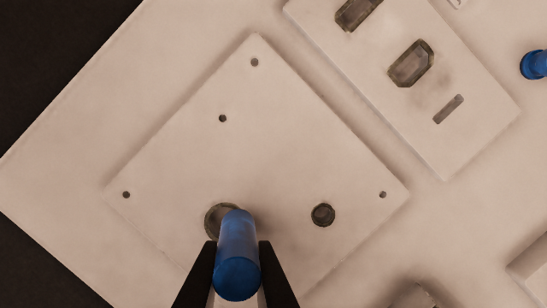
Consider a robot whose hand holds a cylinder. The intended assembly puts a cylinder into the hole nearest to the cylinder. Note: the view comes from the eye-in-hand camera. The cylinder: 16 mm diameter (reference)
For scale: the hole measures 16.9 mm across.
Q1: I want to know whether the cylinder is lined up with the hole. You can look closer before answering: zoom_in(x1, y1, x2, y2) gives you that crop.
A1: zoom_in(200, 188, 320, 308)
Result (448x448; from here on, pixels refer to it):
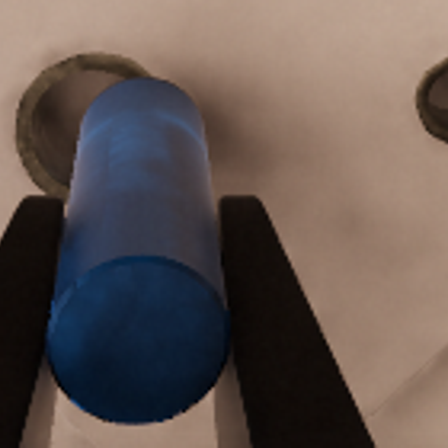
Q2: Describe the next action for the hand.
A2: Tilt the cylinder's tail end 5 degrees left, pivoting on its leading end. Shift the cylinder 6.2 mm left and 3.9 mm away from the camera. Then push it straight in.
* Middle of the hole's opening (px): [93, 132]
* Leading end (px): [142, 134]
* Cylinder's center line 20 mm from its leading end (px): [141, 201]
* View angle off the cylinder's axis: 21 degrees
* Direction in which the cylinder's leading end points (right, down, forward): [-0.11, -0.14, 0.98]
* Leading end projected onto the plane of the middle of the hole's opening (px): [146, 120]
